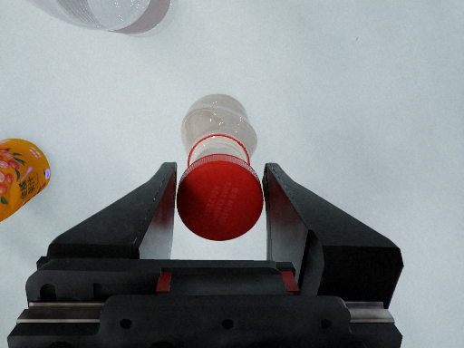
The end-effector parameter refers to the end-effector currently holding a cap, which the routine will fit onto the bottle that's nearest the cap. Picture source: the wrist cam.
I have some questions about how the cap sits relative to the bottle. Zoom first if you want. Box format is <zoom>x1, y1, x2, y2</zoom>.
<zoom>160, 90, 320, 250</zoom>
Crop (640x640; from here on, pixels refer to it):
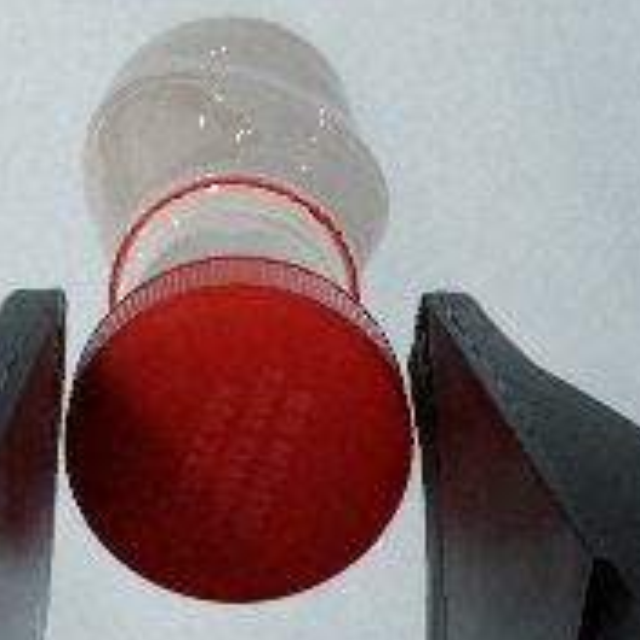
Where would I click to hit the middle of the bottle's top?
(233, 325)
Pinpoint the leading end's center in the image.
(238, 414)
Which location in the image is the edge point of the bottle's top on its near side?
(237, 216)
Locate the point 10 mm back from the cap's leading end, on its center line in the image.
(239, 449)
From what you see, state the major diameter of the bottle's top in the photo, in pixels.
224
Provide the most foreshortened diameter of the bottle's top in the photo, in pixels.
208
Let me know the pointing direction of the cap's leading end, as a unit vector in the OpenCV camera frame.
[-0.04, -0.34, 0.94]
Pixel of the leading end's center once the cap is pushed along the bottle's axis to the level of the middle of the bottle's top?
(243, 289)
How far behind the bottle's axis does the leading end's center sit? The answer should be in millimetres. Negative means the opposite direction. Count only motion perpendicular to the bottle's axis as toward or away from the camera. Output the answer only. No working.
-5.8
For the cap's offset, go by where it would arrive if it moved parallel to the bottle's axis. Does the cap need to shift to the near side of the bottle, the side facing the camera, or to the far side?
far
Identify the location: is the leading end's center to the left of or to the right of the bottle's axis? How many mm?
1.3 mm right
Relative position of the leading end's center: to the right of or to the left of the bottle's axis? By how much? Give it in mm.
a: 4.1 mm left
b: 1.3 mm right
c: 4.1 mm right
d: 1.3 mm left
b
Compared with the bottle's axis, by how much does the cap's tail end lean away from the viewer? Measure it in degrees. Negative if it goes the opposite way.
-1.1
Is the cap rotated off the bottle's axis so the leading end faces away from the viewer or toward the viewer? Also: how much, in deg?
1.1° away
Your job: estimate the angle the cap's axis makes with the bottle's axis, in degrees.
1.7
